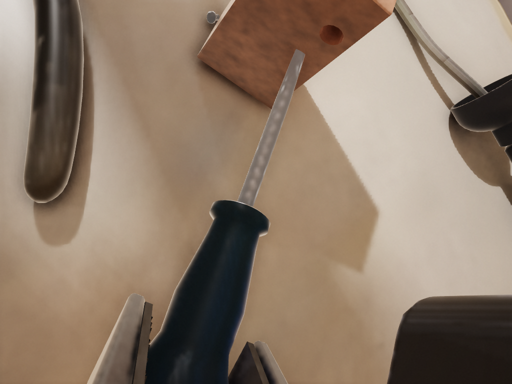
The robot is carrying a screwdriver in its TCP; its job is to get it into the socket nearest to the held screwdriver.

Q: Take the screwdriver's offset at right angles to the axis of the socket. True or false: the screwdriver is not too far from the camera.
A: False

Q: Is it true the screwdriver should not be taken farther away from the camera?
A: Yes

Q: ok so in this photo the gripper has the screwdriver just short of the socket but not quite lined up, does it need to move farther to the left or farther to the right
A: farther to the right

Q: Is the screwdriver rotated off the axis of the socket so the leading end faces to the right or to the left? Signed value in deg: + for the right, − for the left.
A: -3

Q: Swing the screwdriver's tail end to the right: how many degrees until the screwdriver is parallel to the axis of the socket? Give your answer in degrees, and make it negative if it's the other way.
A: -3

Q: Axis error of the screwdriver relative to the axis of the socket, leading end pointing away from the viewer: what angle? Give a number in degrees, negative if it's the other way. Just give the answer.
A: -1

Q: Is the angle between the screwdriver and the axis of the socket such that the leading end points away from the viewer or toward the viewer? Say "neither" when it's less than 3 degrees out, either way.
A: neither

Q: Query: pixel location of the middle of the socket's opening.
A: (331, 35)

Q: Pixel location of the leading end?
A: (300, 51)

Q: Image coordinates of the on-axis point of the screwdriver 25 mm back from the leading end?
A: (280, 106)

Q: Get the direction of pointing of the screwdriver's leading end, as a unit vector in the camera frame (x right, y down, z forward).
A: [0.31, -0.87, 0.39]

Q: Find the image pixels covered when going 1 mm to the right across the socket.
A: 2.8

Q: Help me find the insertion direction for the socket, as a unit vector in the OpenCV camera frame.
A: [0.36, -0.84, 0.40]

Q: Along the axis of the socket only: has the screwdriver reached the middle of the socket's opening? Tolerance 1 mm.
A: No

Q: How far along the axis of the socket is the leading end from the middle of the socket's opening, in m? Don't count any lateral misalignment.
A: 0.0092 m

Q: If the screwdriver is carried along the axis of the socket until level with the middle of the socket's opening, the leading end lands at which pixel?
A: (308, 34)
